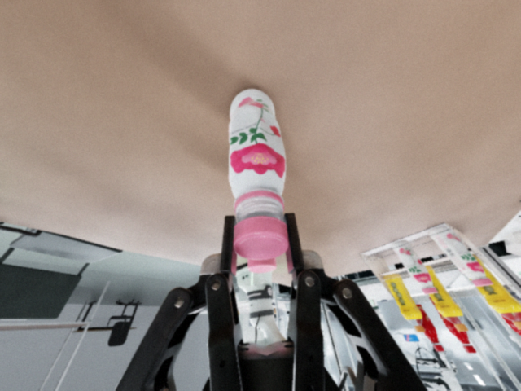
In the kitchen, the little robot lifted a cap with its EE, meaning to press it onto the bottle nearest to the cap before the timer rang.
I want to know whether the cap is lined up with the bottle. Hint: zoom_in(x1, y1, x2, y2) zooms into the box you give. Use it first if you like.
zoom_in(220, 190, 320, 290)
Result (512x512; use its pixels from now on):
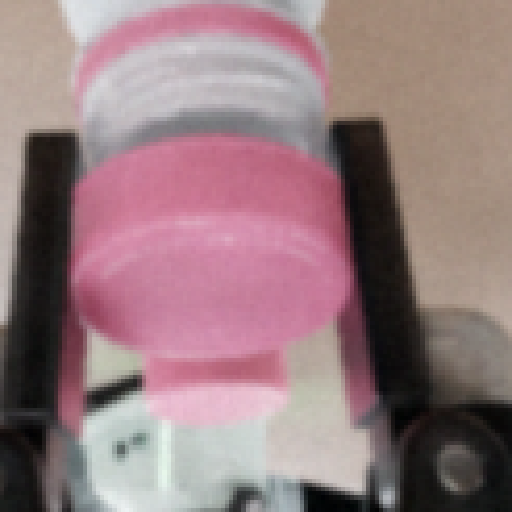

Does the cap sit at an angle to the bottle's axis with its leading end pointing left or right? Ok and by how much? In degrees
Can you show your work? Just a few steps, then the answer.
Leading end at (208, 222)
10 mm back along its center line: (211, 286)
If it were straight, that would be at (212, 290)
The difference has a component of 1.3 px left
At about 7.4 px/mm, that's 1.3 / 7.4 = 0.2 mm
Its rear end leans asin(0.2 / 10) = 1° that way, so its leading end points right
Answer: right, 1 degree

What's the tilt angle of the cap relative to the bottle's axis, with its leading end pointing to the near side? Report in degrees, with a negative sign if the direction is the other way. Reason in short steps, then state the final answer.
If it were straight, the cap would be seen about 64° from end-on
It's seen about 58° from end-on
Its rear end leans 64 - 58 = 6° to the near side, so its leading end points to the far side
Answer: -6

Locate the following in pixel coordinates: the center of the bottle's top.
(207, 169)

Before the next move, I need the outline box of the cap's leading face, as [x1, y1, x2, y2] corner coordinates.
[63, 133, 351, 291]

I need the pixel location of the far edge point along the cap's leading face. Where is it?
(212, 291)

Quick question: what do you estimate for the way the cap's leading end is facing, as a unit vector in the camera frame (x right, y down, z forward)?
[-0.04, -0.70, 0.71]

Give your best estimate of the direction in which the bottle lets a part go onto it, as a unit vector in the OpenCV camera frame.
[-0.06, -0.77, 0.64]

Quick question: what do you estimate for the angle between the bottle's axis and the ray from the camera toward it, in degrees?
60 degrees

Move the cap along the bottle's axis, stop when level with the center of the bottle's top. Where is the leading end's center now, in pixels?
(204, 167)
